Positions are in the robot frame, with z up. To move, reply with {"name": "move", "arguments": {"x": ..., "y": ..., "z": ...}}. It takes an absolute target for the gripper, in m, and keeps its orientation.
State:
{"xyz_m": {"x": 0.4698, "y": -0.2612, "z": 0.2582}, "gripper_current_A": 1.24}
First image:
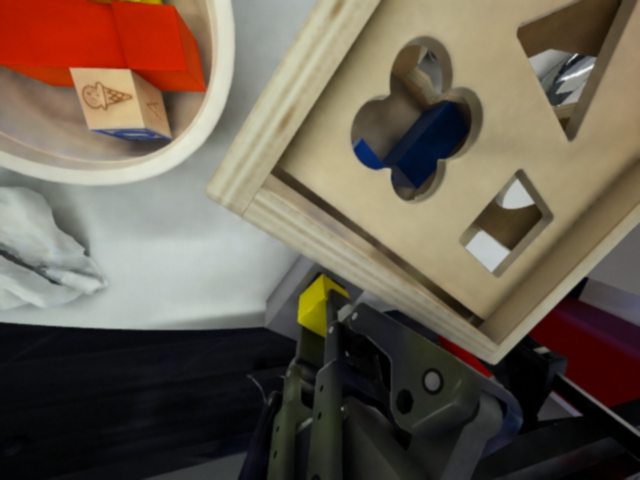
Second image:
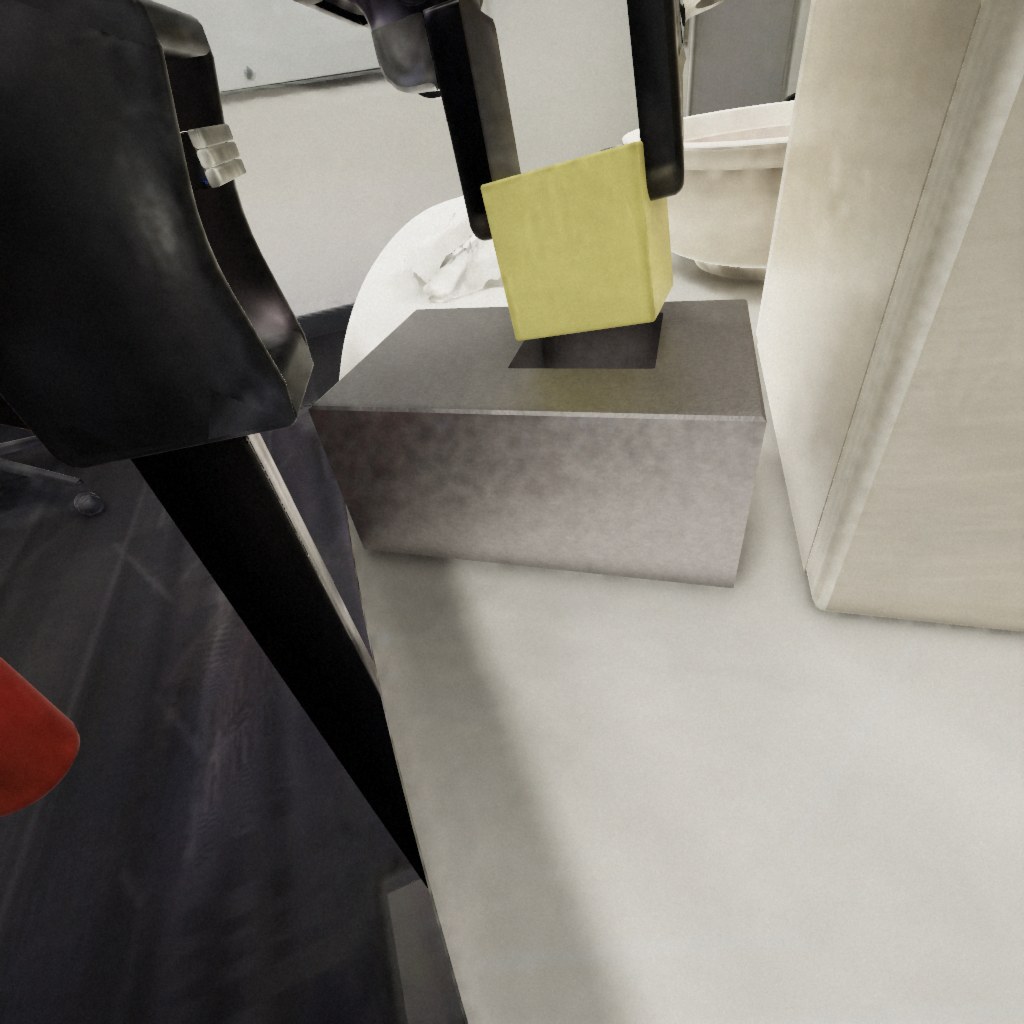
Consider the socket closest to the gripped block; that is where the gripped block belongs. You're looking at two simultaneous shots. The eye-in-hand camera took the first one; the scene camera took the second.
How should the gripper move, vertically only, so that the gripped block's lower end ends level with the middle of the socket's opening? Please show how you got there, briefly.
Now at {"x": 0.4698, "y": -0.2612, "z": 0.2582}
Move by {"x": 0.0000, "y": 0.0000, "z": -0.0056}
x: 0.4698 + 0.0000 = 0.4698
y: -0.2612 + 0.0000 = -0.2612
z: 0.2582 - 0.0056 = 0.2526
Answer: {"name": "move", "arguments": {"x": 0.4698, "y": -0.2612, "z": 0.2526}}
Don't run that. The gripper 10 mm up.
{"name": "move", "arguments": {"x": 0.4698, "y": -0.2612, "z": 0.2682}}
